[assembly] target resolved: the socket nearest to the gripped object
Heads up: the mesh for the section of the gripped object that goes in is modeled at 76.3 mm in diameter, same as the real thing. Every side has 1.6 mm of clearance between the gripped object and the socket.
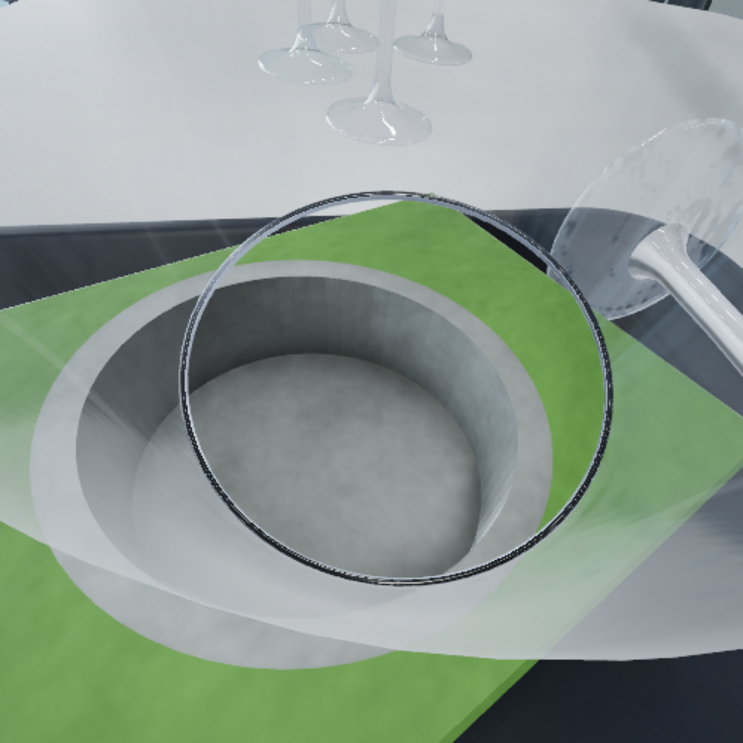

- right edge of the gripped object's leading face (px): [609, 379]
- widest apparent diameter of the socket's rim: 442 px
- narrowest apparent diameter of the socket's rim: 340 px
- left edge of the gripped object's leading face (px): [183, 355]
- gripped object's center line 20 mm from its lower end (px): [415, 286]
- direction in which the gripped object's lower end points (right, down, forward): [-0.05, 0.25, 0.97]
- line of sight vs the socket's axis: 42°
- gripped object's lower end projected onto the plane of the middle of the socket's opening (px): [392, 414]
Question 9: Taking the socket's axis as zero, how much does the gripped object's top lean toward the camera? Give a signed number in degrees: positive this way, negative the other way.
18
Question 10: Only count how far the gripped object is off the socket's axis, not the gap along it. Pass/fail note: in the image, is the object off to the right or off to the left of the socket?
Off to the right
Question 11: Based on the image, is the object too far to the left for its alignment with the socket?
No
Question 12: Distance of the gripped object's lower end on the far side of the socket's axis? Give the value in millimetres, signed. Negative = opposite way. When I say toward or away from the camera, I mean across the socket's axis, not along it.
-1.3
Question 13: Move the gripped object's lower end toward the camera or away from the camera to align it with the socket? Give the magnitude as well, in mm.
away, 1.3 mm
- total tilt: 18°
